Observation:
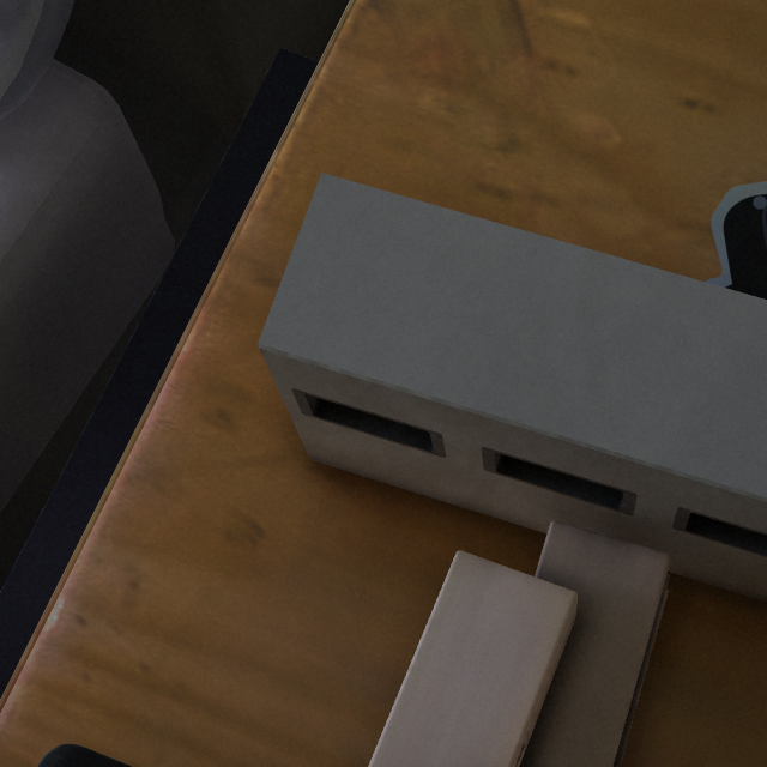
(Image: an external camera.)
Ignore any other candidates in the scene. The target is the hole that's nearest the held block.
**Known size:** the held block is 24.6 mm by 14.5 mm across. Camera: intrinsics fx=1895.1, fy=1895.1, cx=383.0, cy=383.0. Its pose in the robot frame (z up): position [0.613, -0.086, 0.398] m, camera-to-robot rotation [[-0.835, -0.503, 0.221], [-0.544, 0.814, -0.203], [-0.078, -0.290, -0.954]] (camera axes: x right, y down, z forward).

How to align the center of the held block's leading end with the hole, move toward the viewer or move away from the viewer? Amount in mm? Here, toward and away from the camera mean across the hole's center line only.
Toward, 1.1 mm
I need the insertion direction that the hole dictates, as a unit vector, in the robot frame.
[0.25, -0.97, 0.00]
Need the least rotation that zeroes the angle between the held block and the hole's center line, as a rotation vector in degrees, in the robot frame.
[-8, -2, 3]
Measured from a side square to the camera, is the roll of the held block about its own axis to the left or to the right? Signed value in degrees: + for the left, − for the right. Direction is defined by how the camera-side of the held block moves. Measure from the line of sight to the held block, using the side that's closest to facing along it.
7
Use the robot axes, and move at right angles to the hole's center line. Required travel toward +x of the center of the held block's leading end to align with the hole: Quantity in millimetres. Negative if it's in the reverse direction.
-1.5
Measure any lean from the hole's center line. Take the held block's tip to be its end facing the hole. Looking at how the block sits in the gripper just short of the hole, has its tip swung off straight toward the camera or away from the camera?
Its tip has swung 8° away from the camera.
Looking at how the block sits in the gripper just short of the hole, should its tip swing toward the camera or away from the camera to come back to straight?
Its tip should swing 8° toward the camera.
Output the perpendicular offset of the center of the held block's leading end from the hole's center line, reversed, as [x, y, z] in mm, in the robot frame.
[-1.5, -0.4, 1.0]
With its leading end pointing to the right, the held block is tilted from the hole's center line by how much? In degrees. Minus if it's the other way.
3
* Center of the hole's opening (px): [558, 481]
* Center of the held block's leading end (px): [517, 582]
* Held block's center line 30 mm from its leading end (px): [461, 724]
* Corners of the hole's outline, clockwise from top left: [494, 451], [624, 491], [620, 510], [495, 472]
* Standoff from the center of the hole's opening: 21.2 mm
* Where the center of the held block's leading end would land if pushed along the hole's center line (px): [550, 480]
